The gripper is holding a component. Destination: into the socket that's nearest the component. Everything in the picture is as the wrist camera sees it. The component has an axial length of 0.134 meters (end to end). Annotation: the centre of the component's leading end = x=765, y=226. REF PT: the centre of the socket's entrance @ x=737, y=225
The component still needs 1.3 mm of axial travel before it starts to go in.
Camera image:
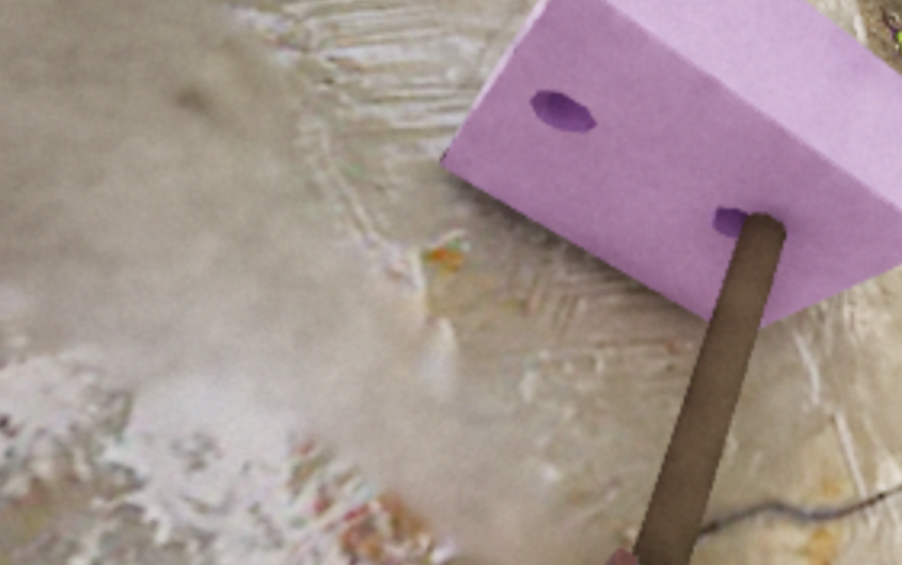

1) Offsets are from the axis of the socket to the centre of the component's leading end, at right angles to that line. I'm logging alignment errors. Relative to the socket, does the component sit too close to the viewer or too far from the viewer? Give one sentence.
It sits too close to the viewer.
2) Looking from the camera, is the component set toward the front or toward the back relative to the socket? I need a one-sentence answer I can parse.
It is set toward the front.
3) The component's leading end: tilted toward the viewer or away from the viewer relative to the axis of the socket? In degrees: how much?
Away, 7.5°
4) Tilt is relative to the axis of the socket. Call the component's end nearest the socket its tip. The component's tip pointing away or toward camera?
away
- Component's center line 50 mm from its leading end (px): x=718, y=376
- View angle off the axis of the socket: 56.1°
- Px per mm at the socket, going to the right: 3.6
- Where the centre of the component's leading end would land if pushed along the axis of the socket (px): x=766, y=222
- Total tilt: 7.5°
